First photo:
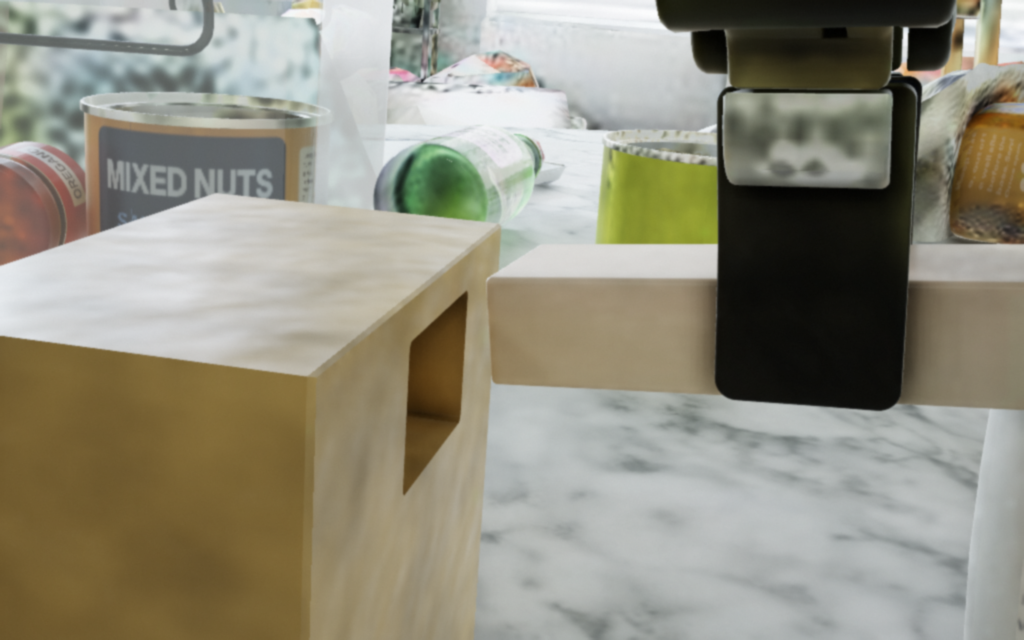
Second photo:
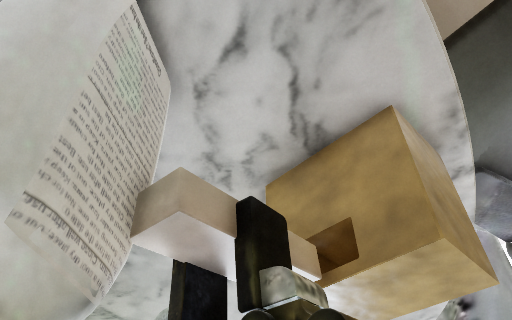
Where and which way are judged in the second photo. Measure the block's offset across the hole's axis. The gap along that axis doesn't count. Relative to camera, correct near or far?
Near
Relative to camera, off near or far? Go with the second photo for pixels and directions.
Far
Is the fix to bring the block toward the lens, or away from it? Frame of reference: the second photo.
Toward the lens, 3.2 mm.
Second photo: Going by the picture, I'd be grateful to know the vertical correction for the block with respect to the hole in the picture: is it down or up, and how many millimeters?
Up, 14.6 mm
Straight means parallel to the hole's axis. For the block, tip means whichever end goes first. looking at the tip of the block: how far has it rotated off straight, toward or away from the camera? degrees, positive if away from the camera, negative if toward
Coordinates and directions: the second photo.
+10°
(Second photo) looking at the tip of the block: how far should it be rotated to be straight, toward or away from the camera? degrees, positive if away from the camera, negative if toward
-10°
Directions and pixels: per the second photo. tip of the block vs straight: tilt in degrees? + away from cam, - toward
+10°
